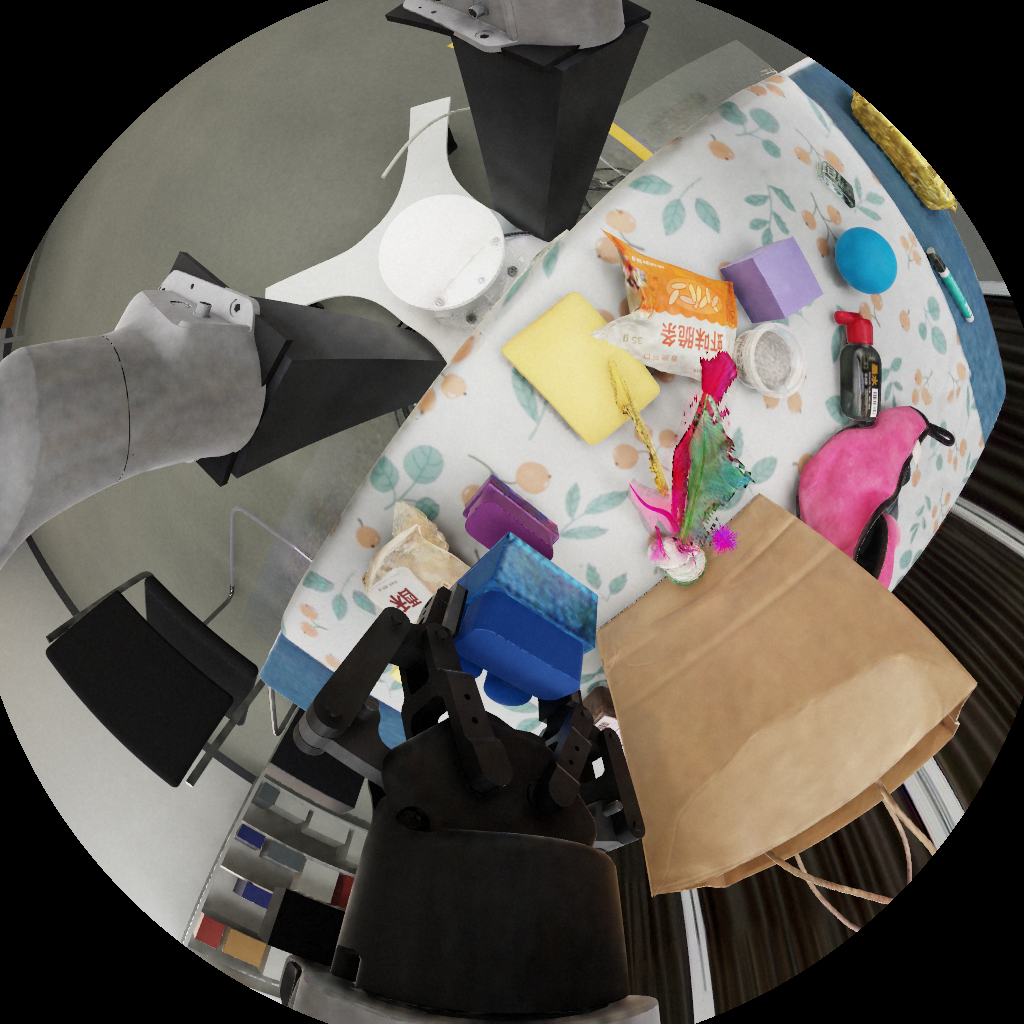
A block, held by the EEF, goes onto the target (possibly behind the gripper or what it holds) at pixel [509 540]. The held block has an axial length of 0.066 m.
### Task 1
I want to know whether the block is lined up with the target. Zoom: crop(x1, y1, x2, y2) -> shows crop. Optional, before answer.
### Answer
crop(360, 430, 650, 720)
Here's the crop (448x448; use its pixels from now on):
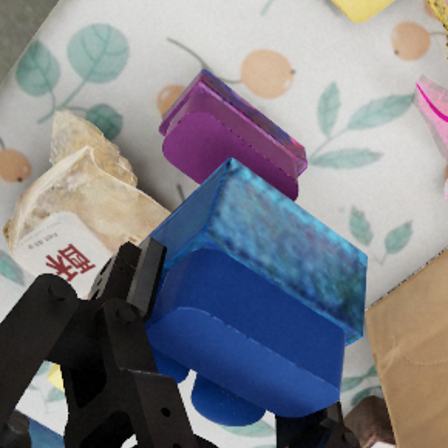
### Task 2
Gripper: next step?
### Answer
Tilt the block's tail end 8.4° right and 12.5° towards the camera, pivoting on its leading end. Move the block 8.6 mm left and 16.0 mm towards the camera. Then guide it straight on.
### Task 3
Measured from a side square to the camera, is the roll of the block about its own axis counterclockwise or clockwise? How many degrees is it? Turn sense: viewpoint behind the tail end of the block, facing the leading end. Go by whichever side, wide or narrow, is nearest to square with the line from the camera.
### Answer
clockwise, 28.0°
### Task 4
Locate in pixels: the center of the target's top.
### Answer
[231, 171]
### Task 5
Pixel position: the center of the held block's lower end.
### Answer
[248, 252]
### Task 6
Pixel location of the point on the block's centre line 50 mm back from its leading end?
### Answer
[218, 366]
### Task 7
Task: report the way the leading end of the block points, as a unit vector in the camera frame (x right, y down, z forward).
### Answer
[0.20, -0.55, 0.81]
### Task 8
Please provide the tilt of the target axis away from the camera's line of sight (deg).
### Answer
26.5°
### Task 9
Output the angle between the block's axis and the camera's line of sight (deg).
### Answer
47.2°
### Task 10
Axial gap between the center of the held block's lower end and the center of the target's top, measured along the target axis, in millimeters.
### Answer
34.1 mm
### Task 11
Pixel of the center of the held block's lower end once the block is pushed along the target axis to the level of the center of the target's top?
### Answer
[249, 206]
